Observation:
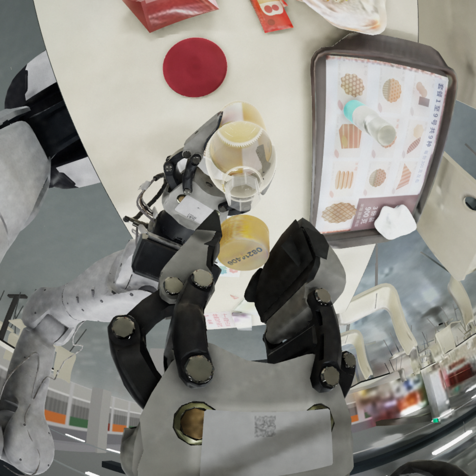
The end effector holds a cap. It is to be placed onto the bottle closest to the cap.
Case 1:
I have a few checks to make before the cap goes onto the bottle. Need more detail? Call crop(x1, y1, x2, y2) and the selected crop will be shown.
crop(180, 160, 310, 290)
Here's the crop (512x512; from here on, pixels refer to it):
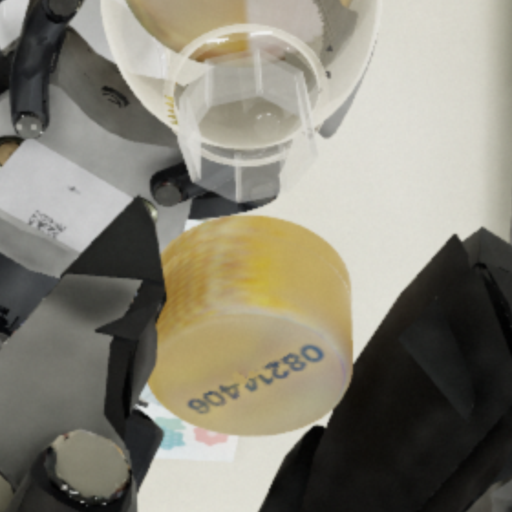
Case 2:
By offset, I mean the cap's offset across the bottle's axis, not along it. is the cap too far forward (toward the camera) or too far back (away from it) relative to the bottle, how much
too far back, 3 mm
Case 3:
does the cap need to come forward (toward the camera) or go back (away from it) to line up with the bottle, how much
forward, 3 mm
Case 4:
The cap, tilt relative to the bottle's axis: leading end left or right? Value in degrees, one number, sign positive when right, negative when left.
4
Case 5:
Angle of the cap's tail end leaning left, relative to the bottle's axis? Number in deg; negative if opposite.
4
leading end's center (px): (251, 288)
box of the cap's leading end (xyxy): [151, 212, 350, 353]
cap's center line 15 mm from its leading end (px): (247, 367)
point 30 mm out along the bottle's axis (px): (255, 272)
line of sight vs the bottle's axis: 36 deg
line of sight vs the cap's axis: 45 deg
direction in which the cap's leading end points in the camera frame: [0.05, -0.72, 0.69]
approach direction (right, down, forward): [-0.02, -0.72, 0.70]
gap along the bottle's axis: 30 mm
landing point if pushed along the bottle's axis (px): (244, 162)
